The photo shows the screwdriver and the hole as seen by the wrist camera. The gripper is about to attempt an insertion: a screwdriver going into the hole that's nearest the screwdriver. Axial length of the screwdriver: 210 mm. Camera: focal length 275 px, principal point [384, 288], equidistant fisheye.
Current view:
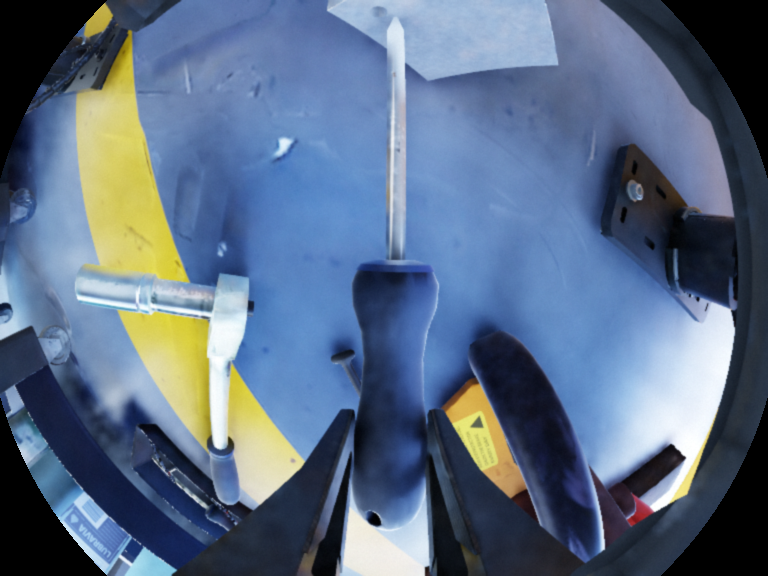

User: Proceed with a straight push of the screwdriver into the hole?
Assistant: Not yet. Tilt the screwdriver's back end 6 deg to the far side, pivoting on its leading end. Shift the screwdriver 6.3 mm left and 3.4 mm to the near side. Then slide it straight in.
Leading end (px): [395, 17]
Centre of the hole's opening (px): [378, 11]
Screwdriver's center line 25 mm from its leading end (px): [395, 61]
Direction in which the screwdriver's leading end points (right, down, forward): [0.01, -0.99, -0.13]
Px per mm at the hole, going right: 2.7
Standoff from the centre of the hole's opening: 0.4 mm
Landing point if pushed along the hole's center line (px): [395, 17]
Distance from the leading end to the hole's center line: 7.2 mm
